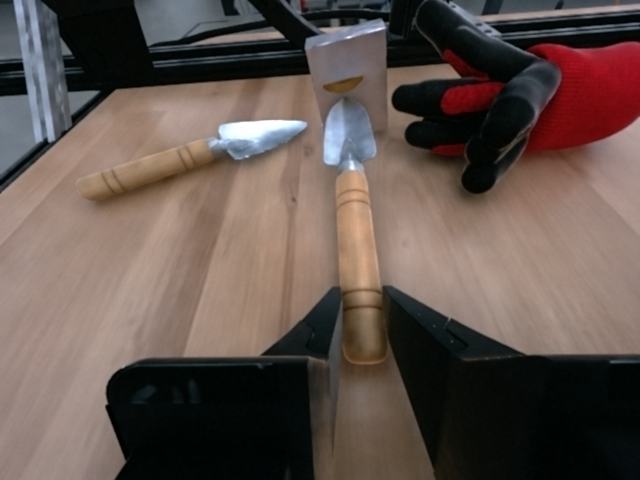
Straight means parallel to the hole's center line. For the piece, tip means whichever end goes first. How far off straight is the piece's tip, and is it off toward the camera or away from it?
7°, toward the camera

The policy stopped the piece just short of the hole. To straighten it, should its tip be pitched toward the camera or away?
Its tip should be pitched away from the camera.

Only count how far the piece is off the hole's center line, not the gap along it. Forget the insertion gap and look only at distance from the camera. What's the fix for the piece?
Move it toward the camera.
